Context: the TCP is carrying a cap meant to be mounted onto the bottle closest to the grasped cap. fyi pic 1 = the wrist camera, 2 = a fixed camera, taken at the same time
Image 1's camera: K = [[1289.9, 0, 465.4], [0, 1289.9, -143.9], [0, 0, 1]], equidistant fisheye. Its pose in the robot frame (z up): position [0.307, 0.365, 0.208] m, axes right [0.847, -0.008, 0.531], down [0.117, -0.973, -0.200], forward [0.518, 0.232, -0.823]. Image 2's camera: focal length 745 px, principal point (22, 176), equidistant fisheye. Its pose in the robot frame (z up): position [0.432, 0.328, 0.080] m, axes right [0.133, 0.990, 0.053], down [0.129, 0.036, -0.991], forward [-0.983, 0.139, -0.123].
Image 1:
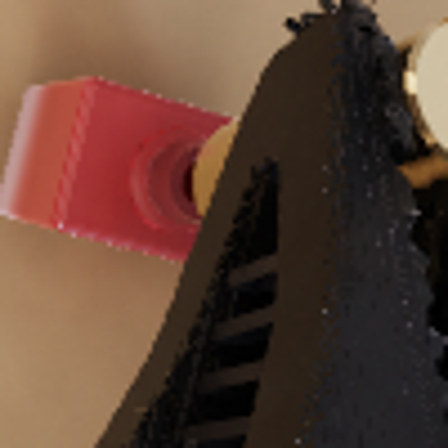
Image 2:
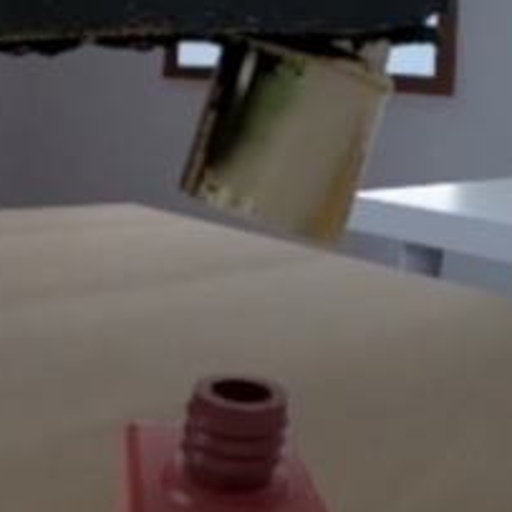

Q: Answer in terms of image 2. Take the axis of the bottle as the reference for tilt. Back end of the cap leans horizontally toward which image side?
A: Right
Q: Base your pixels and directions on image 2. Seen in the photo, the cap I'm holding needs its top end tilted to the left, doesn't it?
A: Yes
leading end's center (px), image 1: (261, 190)
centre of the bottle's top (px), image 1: (206, 183)
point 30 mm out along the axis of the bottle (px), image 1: (305, 190)
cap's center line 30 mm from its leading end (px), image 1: (400, 130)
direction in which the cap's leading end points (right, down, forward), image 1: [-0.57, 0.40, 0.72]
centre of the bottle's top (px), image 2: (241, 390)
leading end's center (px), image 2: (259, 213)
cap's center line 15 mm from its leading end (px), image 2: (305, 67)
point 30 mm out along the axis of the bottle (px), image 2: (272, 98)
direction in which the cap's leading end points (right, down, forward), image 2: [-0.28, 0.95, 0.15]
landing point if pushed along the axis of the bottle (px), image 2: (237, 389)
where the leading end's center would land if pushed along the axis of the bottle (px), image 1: (204, 185)
